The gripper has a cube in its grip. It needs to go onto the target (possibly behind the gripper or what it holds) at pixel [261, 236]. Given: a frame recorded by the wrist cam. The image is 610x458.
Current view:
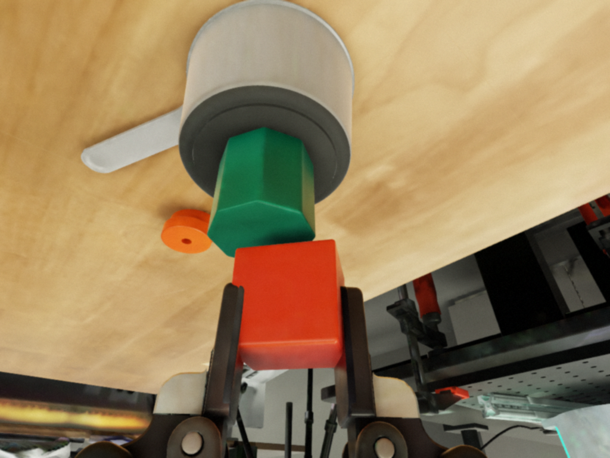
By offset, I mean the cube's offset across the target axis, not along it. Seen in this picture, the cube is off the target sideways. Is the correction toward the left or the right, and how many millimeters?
Toward the left, 12 mm

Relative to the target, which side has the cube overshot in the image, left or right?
Right

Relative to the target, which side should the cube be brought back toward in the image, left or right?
Left

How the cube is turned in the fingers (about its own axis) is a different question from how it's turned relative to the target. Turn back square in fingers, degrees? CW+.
+15°

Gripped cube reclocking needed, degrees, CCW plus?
-15°

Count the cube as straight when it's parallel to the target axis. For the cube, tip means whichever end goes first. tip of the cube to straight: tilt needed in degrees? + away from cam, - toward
+2°
